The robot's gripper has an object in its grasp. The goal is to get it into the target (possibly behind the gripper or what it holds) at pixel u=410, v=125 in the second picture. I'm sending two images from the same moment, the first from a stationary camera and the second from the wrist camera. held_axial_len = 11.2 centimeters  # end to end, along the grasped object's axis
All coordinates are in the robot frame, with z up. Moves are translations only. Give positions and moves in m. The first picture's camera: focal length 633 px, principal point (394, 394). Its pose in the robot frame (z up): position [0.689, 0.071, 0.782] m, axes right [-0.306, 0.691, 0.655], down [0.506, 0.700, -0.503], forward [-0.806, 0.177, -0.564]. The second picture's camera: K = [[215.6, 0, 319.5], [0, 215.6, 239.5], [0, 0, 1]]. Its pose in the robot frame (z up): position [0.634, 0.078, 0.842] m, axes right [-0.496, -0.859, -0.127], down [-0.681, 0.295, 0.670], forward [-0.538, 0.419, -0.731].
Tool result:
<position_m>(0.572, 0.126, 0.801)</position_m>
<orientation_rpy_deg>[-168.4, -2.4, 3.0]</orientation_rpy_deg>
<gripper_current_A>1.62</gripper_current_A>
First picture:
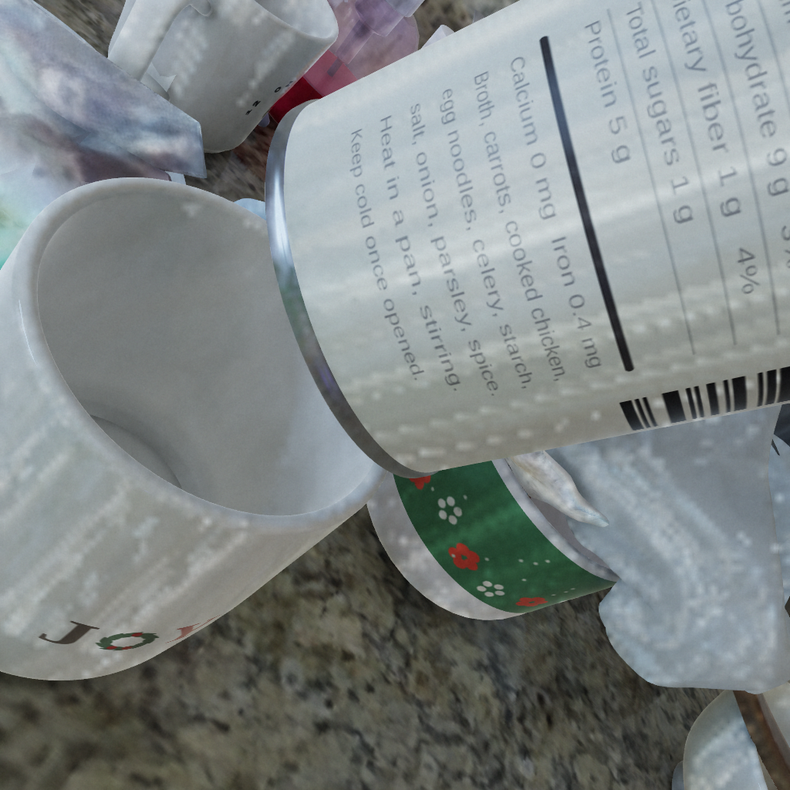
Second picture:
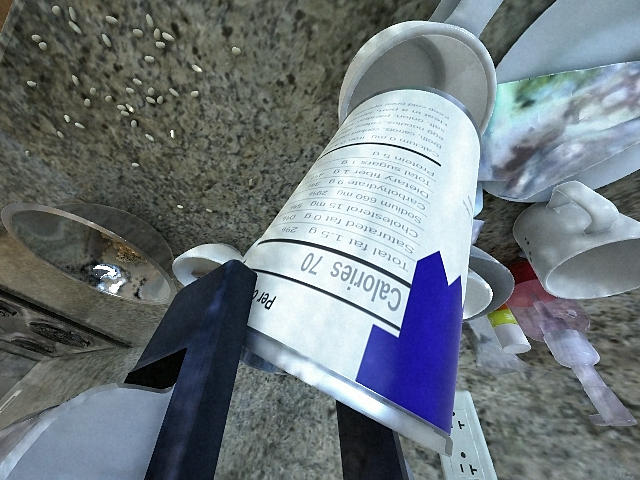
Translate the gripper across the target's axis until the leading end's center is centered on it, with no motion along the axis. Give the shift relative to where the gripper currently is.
(0.006, -0.013, 0.000)
